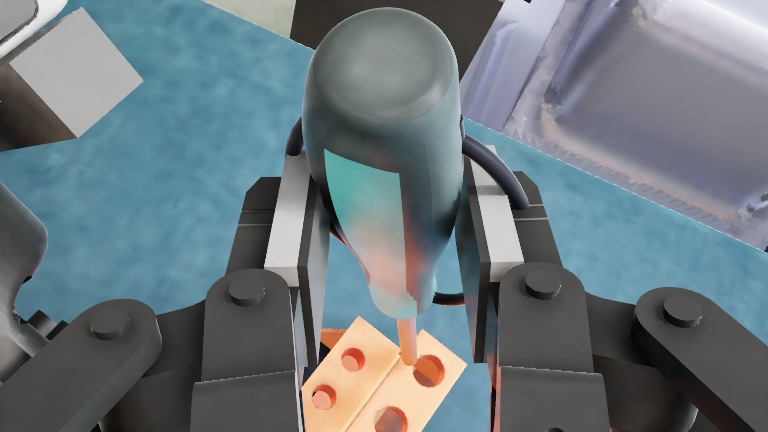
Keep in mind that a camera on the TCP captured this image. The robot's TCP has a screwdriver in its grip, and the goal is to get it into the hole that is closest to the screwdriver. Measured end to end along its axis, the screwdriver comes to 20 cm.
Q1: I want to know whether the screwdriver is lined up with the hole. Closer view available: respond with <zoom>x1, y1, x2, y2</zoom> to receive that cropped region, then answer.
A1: <zoom>360, 312, 480, 432</zoom>
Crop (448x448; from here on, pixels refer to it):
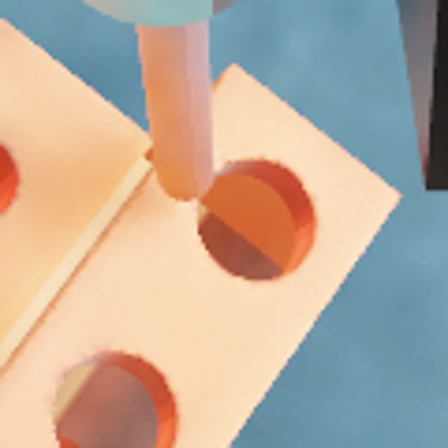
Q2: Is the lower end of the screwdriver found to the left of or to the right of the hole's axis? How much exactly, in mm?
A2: Left, 8.0 mm
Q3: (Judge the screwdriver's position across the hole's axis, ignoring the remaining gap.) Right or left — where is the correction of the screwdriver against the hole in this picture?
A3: Right
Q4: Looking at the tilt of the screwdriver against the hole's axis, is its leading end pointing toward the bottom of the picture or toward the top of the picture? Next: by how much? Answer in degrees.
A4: Down, 1°
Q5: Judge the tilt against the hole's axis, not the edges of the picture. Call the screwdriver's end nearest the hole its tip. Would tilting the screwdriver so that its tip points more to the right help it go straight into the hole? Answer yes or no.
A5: no
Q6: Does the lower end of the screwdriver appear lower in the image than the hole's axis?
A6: No
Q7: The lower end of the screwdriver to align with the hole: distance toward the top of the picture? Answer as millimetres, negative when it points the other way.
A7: -1.9
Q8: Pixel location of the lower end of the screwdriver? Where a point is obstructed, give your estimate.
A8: (187, 191)
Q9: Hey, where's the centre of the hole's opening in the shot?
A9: (256, 218)
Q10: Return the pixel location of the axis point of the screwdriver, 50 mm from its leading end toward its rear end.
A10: (175, 63)
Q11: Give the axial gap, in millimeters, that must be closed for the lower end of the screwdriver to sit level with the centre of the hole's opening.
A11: 2.7 mm
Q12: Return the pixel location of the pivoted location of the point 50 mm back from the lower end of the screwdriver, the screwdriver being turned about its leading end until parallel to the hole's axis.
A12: (325, 72)
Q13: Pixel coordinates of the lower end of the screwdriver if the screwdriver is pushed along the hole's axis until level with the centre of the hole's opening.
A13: (180, 197)
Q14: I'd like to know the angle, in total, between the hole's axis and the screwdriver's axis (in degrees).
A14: 15°
